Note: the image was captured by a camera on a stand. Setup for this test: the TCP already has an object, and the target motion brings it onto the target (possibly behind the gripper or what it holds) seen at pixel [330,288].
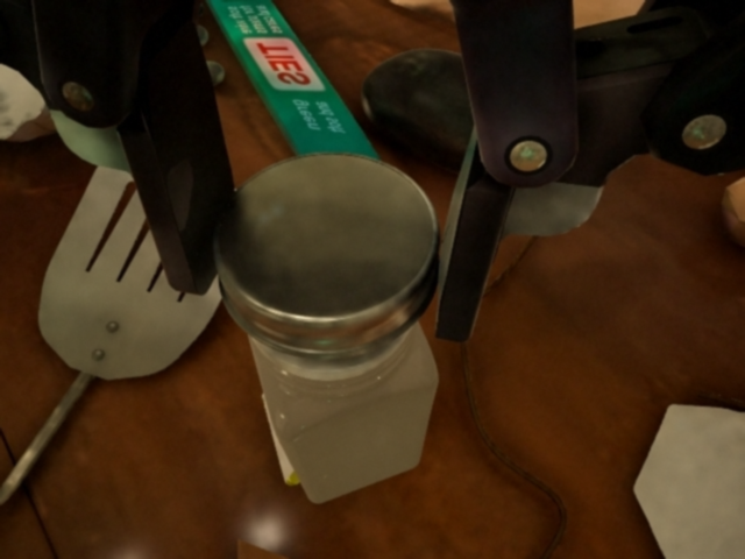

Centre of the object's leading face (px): (329, 263)
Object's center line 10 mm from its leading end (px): (326, 231)
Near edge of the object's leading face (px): (340, 360)
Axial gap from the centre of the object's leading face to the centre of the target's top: 10 mm
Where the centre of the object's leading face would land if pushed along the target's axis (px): (332, 289)
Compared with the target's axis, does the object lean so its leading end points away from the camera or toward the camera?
Toward
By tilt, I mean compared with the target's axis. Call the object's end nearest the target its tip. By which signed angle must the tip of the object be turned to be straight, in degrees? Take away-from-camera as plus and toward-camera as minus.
+4°
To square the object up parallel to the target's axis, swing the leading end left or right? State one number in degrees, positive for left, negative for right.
0
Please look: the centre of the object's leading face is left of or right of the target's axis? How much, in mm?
1 mm right
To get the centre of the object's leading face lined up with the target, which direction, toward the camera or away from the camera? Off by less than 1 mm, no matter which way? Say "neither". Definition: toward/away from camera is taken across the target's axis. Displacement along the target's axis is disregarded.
neither
